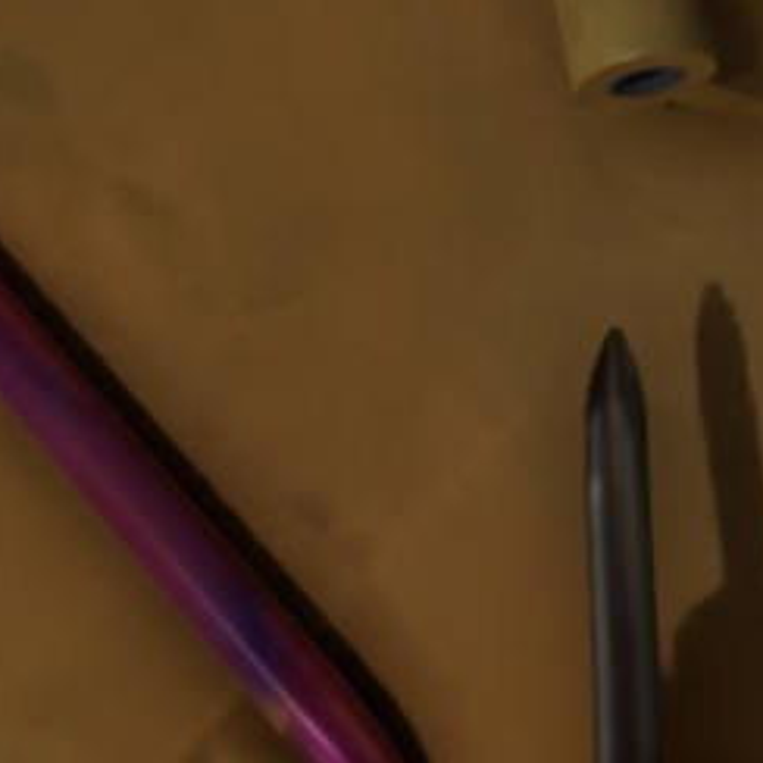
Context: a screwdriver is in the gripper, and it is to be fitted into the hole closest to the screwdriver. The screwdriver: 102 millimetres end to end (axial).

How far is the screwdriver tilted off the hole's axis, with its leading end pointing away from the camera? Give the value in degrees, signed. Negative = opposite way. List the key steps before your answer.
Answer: If it were straight, the screwdriver would be seen about 80° from end-on
It's seen about 70° from end-on
Its rear end leans 80 - 70 = 10° closer to the camera, so its leading end points farther from the camera
Answer: 10

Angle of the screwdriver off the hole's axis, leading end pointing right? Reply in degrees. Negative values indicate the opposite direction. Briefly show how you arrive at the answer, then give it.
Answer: Leading end at x=614, y=329
30 mm back along its center line: x=620, y=669
If it were straight, that would be at x=683, y=661
The difference has a component of 59.7 px left
At about 11.65 px/mm, that's 59.7 / 11.65 = 5.1 mm
Its rear end leans asin(5.1 / 30) = 10° that way, so its leading end points right
Answer: 10

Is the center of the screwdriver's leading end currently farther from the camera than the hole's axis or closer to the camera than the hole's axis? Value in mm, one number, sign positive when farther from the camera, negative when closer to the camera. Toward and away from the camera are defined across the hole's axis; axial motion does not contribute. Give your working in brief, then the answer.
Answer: Leading end at x=614, y=329, hole at x=647, y=82
Gap along the axis ≈ 25.9 mm
Pushed straight in, it lands at x=564, y=82
Its miss has a component of 16.9 px closer to the camera
Scale that way ≈ 3.34 px/mm
Offset = 16.9 / 3.34 = 5.1 mm
Answer: -5.1

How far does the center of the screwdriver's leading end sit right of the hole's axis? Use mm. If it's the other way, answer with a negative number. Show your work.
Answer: Leading end at x=614, y=329, hole at x=647, y=82
Gap along the axis ≈ 25.9 mm
Pushed straight in, it lands at x=564, y=82
Its miss has a component of 81.1 px left
Scale that way ≈ 9.53 px/mm
Offset = 81.1 / 9.53 = 8.5 mm
Answer: -8.5
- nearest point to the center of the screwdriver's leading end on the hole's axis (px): x=701, y=318
